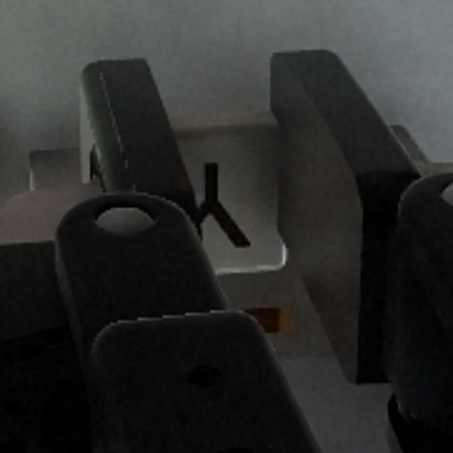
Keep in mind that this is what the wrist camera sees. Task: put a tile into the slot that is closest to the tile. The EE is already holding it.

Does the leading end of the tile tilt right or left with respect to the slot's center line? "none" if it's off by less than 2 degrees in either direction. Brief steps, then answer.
Leading end at (203, 268)
10 mm back along its center line: (204, 193)
If it were straight, that would be at (202, 191)
The difference has a component of 2.0 px right
At about 8.7 px/mm, that's 2.0 / 8.7 = 0.2 mm
Its rear end leans asin(0.2 / 10) = 1° that way, so its leading end points left
Final answer: none
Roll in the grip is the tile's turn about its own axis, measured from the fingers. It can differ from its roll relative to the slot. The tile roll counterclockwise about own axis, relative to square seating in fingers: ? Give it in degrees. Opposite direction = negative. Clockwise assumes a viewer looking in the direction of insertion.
1
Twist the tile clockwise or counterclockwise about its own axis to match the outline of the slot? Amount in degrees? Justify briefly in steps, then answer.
Across its leading end, its midline runs from (123, 273) to (283, 263)
Matched to the slot, that would run from (123, 273) to (284, 264)
So it's rolled about 1° counterclockwise
Final answer: 1 degree clockwise
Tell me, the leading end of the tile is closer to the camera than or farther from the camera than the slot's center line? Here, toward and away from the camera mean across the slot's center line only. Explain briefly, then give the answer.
Leading end at (203, 268), slot at (201, 324)
Gap along the axis ≈ 9.2 mm
Pushed straight in, it lands at (204, 336)
Its miss has a component of 11.5 px closer to the camera
Scale that way ≈ 4.3 px/mm
Offset = 11.5 / 4.3 = 2.7 mm
Final answer: closer
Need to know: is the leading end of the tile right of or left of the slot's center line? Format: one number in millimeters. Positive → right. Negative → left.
0.4
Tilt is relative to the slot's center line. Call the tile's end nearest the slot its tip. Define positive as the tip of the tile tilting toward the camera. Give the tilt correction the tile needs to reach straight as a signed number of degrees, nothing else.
2
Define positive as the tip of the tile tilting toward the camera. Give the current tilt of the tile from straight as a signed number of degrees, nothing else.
-2
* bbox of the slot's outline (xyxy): [115, 306, 290, 343]
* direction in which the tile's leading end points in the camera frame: [0.04, 0.93, 0.36]
